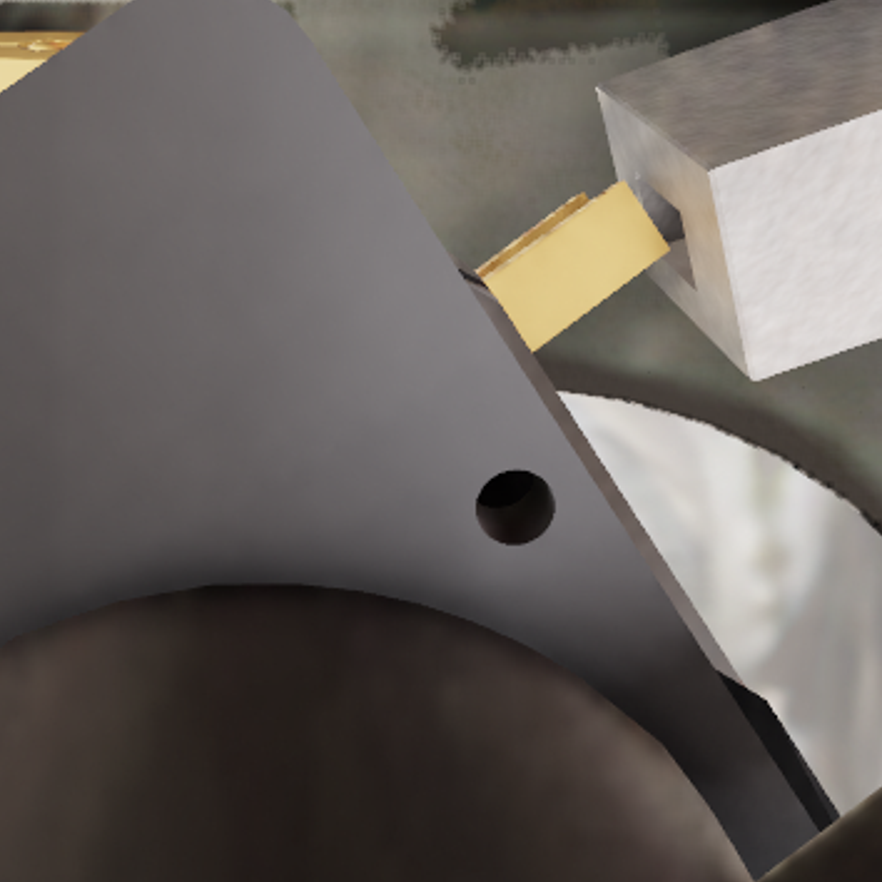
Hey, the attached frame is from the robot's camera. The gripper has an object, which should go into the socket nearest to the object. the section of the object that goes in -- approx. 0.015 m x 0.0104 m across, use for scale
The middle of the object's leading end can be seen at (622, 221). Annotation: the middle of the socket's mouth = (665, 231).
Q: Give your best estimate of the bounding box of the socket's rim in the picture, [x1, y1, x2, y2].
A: [635, 173, 697, 292]
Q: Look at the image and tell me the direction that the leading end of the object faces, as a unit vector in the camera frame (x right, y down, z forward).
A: [0.80, -0.59, 0.13]
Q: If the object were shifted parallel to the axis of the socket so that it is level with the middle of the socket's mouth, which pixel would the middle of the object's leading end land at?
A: (657, 208)
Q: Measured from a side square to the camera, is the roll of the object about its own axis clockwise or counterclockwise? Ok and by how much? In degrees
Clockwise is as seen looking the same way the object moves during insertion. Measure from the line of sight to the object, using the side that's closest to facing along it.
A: 10° clockwise
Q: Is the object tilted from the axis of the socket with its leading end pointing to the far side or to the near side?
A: Far side
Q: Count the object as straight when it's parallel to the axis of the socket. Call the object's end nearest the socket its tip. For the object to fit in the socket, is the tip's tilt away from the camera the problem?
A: Yes
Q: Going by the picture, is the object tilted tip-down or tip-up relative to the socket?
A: tip-up
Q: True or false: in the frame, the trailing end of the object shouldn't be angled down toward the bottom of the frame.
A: True
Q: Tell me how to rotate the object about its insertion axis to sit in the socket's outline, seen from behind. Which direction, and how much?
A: Clockwise, 20 degrees
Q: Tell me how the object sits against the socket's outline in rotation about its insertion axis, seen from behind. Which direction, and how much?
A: Counterclockwise, 20 degrees
